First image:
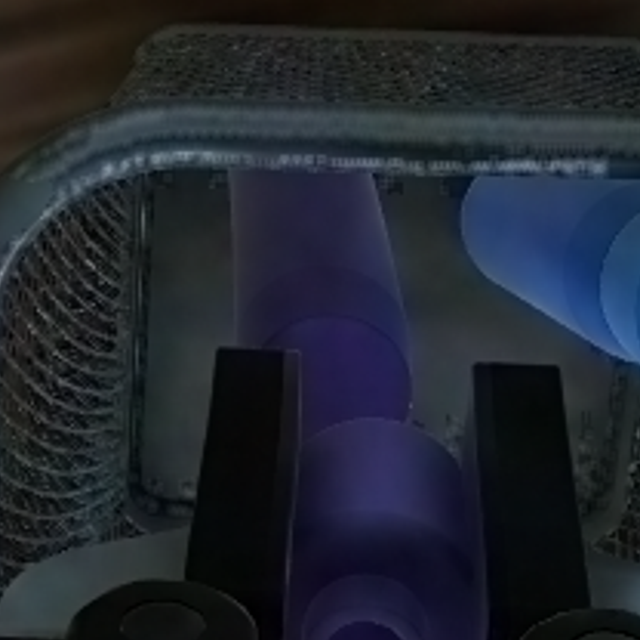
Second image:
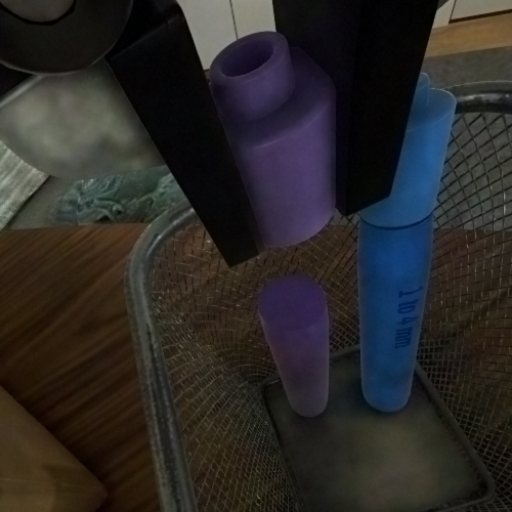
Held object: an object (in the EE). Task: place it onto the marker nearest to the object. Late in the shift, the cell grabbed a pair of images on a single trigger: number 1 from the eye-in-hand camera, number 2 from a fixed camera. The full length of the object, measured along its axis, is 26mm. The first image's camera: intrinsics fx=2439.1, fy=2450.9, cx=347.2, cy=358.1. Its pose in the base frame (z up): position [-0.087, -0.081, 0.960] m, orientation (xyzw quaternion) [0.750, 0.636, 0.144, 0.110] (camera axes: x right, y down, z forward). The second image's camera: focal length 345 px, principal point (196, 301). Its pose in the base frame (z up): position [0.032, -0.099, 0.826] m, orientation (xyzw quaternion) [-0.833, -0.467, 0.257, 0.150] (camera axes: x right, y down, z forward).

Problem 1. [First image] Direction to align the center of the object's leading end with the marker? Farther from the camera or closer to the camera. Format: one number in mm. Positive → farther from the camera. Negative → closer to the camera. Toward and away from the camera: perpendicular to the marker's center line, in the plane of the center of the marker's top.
+1

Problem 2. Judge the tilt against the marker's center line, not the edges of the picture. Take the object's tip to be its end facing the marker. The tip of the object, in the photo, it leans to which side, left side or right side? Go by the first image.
right
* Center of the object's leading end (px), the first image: (373, 505)
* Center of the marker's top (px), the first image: (328, 395)
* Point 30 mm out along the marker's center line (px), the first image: (353, 531)
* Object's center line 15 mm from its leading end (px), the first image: (370, 589)
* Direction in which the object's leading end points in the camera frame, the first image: [0.02, -0.36, 0.93]
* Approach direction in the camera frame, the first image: [-0.08, -0.35, 0.93]
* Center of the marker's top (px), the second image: (290, 301)
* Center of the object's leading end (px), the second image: (285, 209)
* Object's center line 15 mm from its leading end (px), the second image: (267, 137)
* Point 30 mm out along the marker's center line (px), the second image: (279, 212)
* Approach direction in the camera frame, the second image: [0.29, 0.49, 0.82]
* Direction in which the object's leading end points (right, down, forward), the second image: [0.37, 0.43, 0.82]
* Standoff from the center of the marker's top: 28 mm
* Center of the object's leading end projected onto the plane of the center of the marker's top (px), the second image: (294, 293)
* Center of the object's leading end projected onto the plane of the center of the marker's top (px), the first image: (346, 380)
